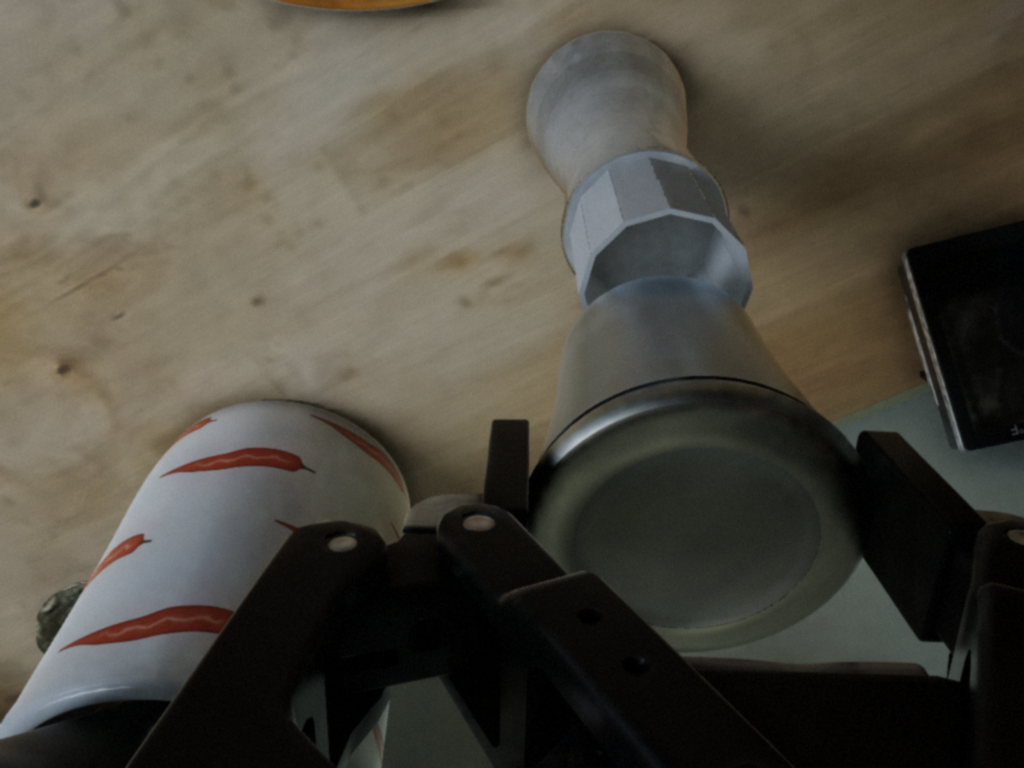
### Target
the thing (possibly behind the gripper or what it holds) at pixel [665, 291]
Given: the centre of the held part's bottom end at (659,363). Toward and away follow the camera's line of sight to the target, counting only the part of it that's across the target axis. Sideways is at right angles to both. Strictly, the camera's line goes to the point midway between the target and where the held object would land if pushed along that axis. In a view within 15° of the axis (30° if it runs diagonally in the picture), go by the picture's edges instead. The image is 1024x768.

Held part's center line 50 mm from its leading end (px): (685,497)
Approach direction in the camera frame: [0.00, -0.52, 0.85]
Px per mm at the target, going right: 4.2
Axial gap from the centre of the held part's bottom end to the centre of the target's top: 10 mm
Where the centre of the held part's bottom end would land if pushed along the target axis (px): (654,343)
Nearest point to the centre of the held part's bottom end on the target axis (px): (672,309)
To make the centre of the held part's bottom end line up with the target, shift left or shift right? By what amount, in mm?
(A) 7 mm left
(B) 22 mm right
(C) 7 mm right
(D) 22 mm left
C
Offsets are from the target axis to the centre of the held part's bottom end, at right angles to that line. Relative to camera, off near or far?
Far
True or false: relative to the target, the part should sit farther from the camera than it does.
False
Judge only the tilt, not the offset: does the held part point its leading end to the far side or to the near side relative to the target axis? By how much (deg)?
Near side, 1°
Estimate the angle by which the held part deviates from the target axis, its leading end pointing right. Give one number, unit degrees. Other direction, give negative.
+3
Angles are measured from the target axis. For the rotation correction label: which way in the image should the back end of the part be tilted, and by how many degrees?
Right, 3°
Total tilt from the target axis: 3°
